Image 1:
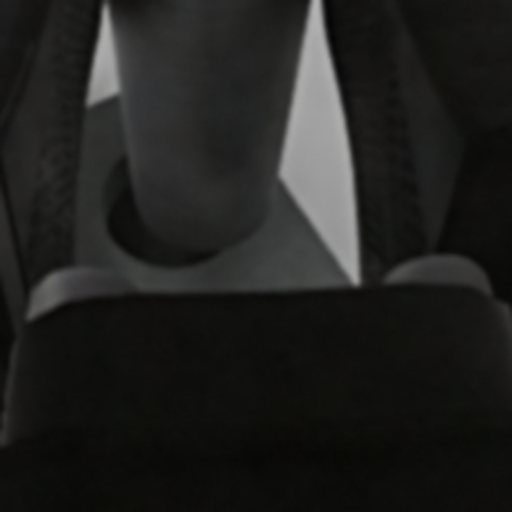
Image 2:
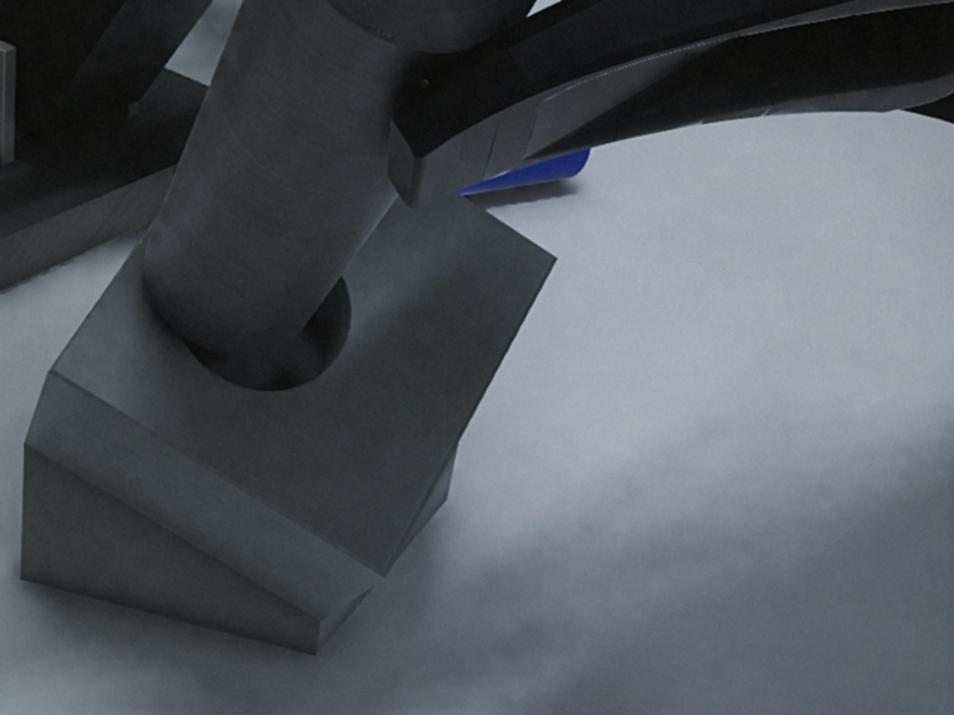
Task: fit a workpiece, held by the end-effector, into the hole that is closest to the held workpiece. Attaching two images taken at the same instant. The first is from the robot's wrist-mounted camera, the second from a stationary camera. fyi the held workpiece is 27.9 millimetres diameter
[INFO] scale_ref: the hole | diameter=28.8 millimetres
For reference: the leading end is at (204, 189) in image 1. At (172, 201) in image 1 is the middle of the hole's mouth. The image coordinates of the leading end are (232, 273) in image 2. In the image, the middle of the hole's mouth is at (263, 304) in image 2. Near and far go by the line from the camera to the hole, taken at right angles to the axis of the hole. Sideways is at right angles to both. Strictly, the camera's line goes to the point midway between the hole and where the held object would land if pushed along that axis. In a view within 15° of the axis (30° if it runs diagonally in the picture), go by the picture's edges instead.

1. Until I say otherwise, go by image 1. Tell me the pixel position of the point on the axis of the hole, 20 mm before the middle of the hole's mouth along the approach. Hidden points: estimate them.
(170, 164)
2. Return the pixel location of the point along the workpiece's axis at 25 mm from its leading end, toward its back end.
(205, 138)
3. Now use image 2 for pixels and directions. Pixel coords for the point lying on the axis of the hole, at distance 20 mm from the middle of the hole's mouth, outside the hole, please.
(293, 257)
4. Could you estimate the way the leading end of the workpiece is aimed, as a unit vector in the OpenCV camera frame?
[-0.33, 0.31, 0.89]
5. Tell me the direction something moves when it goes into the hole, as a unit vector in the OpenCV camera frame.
[-0.34, 0.32, 0.89]
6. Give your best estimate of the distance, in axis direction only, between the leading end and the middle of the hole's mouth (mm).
0.9
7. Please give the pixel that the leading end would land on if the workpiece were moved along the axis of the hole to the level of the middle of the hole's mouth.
(231, 276)
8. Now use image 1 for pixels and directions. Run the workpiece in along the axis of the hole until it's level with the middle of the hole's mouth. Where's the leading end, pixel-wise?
(204, 191)
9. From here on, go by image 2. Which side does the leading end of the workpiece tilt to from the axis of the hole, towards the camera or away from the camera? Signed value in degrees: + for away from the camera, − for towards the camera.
+1
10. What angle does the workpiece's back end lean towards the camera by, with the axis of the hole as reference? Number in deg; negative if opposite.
+1
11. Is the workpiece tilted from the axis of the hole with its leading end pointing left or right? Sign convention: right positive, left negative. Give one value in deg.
0
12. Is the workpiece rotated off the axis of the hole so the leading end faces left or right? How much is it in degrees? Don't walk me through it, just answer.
0°
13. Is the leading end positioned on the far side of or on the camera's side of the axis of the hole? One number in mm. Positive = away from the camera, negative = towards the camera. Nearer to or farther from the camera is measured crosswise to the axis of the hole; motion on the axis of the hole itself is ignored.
+1.4
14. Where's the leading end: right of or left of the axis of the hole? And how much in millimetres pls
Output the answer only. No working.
6.6 mm left
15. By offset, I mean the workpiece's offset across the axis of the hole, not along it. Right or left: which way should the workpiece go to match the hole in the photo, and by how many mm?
Right, 6.6 mm
